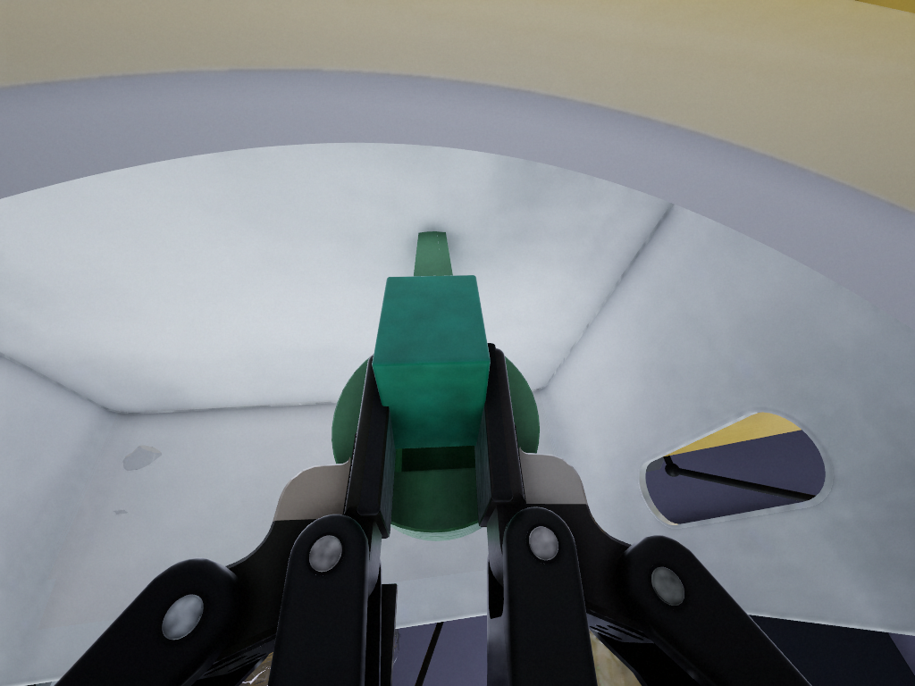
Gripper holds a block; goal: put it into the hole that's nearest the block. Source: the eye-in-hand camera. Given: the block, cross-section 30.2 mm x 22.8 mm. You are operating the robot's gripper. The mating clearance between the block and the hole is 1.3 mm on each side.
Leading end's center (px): [436, 400]
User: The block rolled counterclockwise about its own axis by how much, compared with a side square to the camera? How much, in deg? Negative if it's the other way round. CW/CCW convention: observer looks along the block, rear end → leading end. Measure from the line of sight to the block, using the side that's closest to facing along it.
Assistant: -2
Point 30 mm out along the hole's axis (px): [432, 366]
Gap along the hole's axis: 9.1 mm
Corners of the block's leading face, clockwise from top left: [400, 362], [471, 360], [480, 446], [392, 450]
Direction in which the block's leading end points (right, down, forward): [-0.01, 0.72, 0.70]
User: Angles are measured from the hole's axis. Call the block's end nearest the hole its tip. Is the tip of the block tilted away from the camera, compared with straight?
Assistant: No
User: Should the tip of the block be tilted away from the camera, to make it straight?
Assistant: Yes
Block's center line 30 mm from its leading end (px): [432, 321]
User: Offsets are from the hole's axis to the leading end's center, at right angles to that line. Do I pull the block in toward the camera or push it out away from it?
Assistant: Pull it in toward the camera, 0.8 mm.
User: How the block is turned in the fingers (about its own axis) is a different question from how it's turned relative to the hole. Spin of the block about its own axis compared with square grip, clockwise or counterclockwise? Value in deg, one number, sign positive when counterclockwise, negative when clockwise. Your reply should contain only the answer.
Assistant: 1
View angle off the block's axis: 36°
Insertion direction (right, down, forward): [-0.02, 0.56, 0.83]
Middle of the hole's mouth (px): [436, 414]
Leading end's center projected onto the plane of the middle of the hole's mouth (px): [437, 412]
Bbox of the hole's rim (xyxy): [392, 366, 482, 472]
